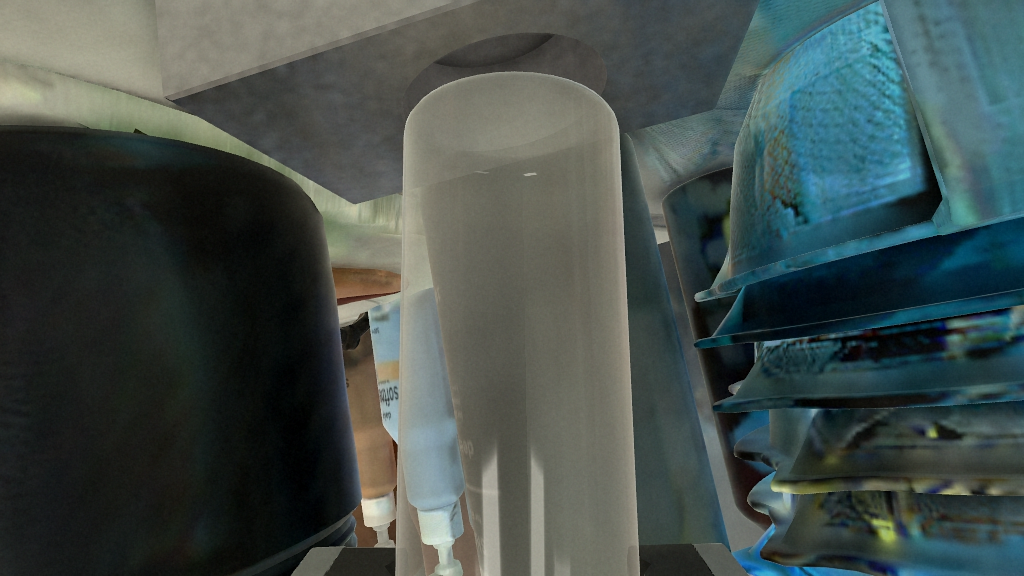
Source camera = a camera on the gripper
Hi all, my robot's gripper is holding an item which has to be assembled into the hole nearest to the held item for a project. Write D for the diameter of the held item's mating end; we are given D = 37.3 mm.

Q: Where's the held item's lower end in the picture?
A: [511, 122]
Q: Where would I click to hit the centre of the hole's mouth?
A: [504, 103]
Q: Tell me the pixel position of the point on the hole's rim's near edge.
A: [491, 37]
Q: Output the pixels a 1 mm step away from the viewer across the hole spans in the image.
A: 2.7
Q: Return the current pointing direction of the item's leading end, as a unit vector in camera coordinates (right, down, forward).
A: [-0.02, -0.99, 0.15]
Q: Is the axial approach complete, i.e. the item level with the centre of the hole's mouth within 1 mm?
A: No
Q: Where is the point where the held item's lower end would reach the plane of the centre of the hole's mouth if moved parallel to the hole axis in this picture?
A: [504, 86]
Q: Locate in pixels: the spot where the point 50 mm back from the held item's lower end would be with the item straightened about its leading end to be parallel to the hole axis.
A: [568, 404]
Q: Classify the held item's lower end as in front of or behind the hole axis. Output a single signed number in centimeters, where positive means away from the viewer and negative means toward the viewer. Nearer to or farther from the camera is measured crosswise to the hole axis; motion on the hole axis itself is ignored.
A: -0.58
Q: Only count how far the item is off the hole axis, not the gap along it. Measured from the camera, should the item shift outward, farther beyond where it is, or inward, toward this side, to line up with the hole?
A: Outward
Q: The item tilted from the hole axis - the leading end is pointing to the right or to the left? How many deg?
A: Right, 10 deg
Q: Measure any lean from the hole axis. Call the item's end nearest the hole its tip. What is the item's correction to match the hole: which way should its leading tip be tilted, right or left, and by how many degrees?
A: Left, 10 degrees
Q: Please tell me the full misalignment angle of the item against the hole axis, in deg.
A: 10 deg
